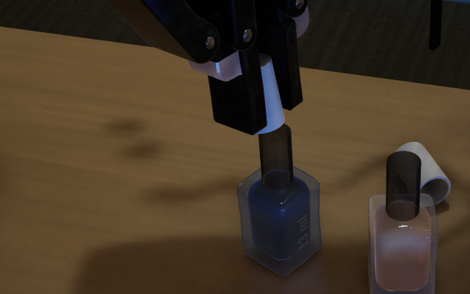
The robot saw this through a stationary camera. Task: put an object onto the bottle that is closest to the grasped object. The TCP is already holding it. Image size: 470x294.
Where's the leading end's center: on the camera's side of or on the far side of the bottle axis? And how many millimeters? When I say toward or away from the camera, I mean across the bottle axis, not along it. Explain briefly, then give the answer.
Leading end at (263, 123), bottle at (274, 131)
Gap along the axis ≈ 4.6 mm
Pushed straight on, it lands at (264, 132)
Its miss has a component of 0.3 px towards the camera
Scale that way ≈ 1.53 px/mm
Offset = 0.3 / 1.53 = 0.2 mm
So: 0.2 mm to the camera's side
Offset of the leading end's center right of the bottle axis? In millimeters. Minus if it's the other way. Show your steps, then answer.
Leading end at (263, 123), bottle at (274, 131)
Gap along the axis ≈ 4.6 mm
Pushed straight on, it lands at (264, 132)
Its miss has a component of 10.1 px left
Scale that way ≈ 2.5 px/mm
Offset = 10.1 / 2.5 = 4.0 mm
So: -4.0
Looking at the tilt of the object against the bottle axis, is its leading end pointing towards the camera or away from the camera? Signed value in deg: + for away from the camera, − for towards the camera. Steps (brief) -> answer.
If it were straight, the object would be seen about 53° from end-on
It's seen about 63° from end-on
Its top leans 63 - 53 = 10° away from the camera, so its leading end points towards the camera
So: -10
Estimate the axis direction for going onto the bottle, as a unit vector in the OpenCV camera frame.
[0.08, 0.78, 0.62]
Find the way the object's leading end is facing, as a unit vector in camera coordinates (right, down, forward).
[0.21, 0.86, 0.46]
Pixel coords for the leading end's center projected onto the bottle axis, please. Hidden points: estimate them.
(273, 122)
